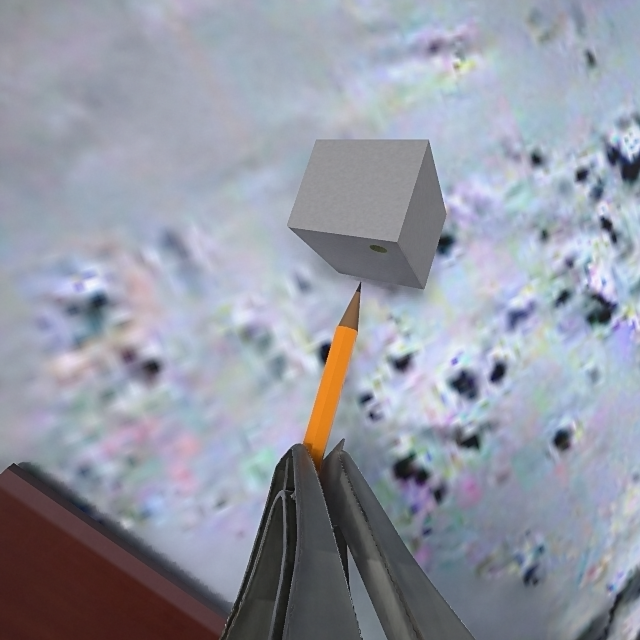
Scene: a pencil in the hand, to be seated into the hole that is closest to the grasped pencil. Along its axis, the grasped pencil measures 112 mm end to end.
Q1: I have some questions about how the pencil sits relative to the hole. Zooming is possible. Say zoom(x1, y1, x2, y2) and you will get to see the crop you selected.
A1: zoom(290, 230, 450, 390)
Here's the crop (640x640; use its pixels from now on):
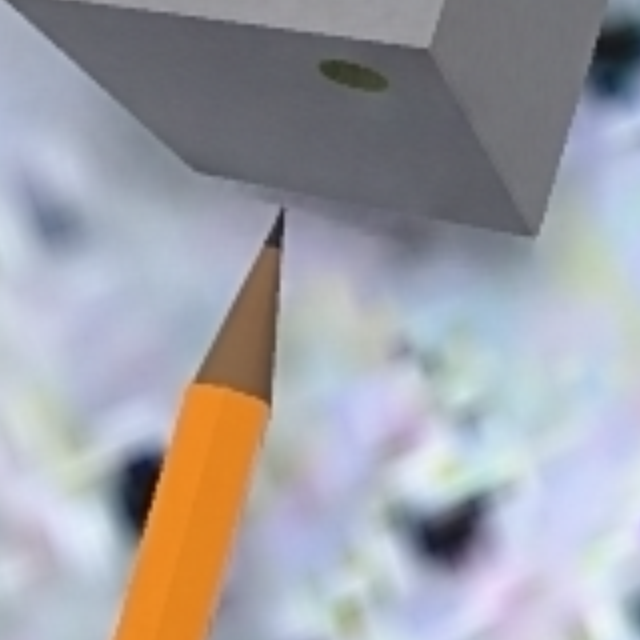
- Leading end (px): (284, 205)
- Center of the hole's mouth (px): (353, 76)
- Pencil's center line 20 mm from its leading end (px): (220, 433)
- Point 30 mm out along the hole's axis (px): (242, 429)
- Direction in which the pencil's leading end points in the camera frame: [0.28, -0.94, 0.19]
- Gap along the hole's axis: 11 mm
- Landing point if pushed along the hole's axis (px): (321, 86)
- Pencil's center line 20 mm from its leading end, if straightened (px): (212, 433)
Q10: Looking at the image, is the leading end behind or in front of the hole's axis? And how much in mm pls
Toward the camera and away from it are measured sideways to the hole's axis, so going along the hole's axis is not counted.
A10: 5 mm behind
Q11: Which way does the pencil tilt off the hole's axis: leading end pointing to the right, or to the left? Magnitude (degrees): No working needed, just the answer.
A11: 2 degrees left
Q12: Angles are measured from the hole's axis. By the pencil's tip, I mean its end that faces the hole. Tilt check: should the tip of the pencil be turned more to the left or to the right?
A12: right
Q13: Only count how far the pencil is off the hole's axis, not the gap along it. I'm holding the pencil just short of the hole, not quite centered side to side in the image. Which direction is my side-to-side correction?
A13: Rightward.
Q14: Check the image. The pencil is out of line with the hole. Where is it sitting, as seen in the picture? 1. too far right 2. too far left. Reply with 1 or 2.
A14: 2
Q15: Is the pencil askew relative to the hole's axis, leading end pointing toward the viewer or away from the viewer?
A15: Away
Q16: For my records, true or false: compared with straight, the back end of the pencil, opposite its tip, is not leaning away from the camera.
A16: True
